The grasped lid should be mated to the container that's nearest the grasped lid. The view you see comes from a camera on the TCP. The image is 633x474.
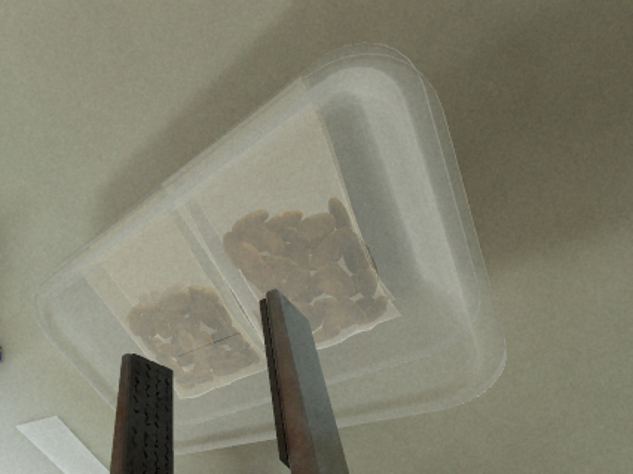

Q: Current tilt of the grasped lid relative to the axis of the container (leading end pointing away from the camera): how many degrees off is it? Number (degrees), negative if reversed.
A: -1

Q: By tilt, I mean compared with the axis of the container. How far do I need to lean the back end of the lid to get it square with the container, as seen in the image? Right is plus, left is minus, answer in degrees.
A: 5°

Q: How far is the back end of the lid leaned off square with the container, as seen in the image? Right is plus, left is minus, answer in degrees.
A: -5°

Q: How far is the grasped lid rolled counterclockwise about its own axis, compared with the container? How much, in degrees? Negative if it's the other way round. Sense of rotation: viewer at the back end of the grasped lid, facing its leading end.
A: 0

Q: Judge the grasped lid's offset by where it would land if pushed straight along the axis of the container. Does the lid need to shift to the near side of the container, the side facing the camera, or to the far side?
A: near

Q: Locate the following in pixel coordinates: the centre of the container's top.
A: (234, 308)

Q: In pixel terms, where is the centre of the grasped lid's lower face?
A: (225, 336)

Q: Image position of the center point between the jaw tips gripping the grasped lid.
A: (207, 340)

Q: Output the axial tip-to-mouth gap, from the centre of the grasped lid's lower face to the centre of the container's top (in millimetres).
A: 16 mm

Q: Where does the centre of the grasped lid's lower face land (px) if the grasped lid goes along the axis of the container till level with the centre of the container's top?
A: (231, 317)

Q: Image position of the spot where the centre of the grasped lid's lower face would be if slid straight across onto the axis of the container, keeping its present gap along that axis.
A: (228, 327)
